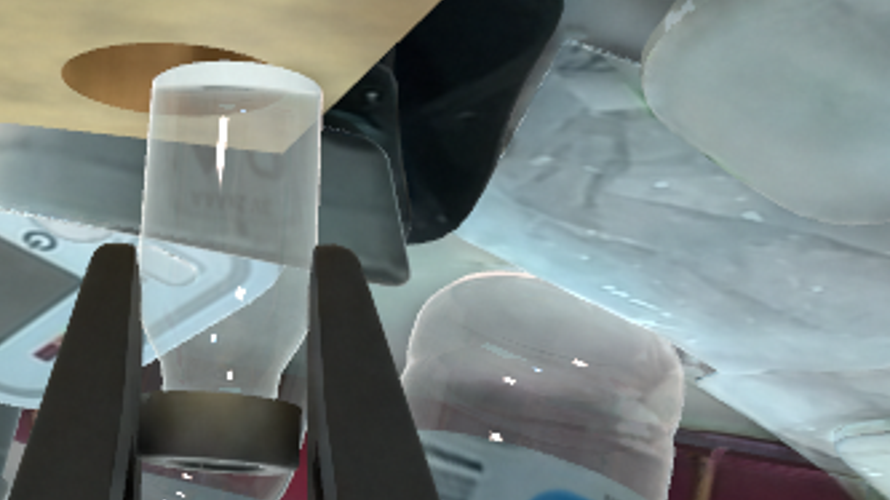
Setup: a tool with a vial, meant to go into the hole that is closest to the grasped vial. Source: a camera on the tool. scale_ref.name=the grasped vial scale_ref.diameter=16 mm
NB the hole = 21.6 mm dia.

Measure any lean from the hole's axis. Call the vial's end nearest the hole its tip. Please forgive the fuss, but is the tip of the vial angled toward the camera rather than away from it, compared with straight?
No

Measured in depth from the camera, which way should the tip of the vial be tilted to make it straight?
Toward the camera

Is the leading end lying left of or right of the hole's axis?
right

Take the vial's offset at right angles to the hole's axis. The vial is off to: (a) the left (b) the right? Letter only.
b

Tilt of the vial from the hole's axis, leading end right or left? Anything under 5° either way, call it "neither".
neither
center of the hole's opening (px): (174, 82)
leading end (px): (236, 91)
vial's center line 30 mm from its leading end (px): (218, 415)
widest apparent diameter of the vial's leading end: 170 px
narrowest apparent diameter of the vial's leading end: 58 px
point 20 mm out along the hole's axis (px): (161, 292)
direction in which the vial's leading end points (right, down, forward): [0.08, -0.94, 0.34]

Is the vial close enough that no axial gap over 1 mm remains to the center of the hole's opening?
yes
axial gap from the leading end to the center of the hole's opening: 1 mm
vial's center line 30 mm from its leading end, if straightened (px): (220, 416)
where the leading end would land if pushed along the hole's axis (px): (236, 86)
